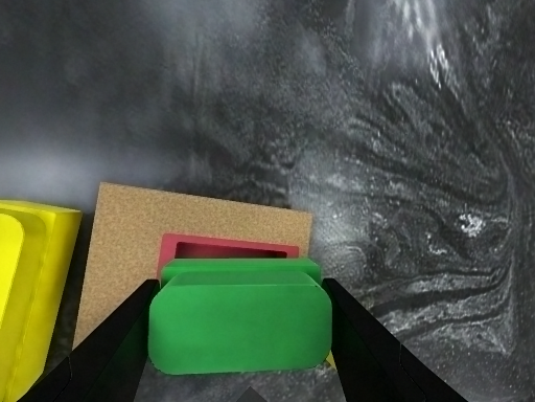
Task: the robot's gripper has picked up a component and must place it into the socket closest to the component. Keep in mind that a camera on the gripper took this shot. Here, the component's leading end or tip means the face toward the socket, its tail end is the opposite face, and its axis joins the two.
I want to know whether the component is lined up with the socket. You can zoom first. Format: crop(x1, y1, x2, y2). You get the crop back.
crop(80, 150, 320, 390)
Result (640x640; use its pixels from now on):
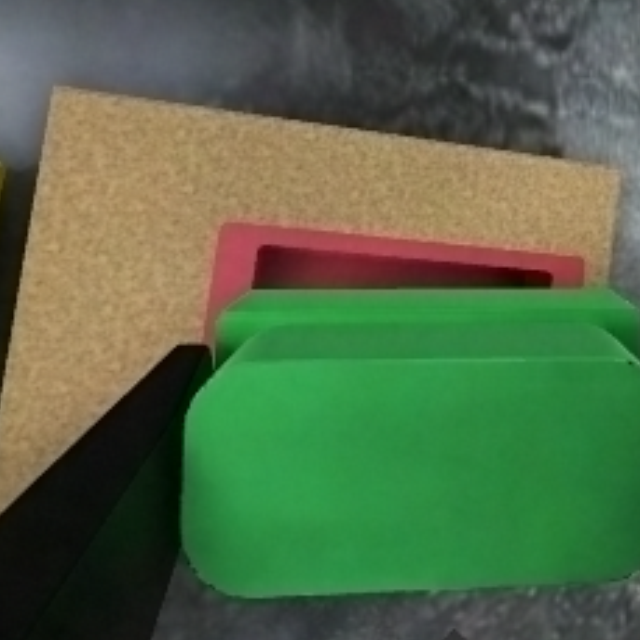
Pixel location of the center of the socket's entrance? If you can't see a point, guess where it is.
(404, 335)
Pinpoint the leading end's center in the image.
(433, 380)
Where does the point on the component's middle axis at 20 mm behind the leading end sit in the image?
(434, 421)
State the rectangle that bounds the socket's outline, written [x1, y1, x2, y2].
[233, 244, 553, 416]
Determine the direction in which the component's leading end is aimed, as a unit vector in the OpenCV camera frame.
[-0.10, 0.03, 0.99]
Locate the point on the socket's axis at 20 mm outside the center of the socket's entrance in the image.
(423, 361)
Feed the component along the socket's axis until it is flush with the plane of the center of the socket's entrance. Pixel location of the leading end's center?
(400, 334)
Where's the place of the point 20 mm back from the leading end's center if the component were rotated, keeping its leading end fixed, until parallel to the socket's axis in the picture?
(462, 421)
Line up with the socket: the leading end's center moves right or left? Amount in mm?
0.9 mm right
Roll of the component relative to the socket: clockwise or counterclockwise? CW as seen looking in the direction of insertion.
Counterclockwise
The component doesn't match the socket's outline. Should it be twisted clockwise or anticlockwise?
clockwise
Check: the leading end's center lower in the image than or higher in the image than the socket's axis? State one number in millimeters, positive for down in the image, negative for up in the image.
-0.2
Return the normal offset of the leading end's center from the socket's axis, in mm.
0.9
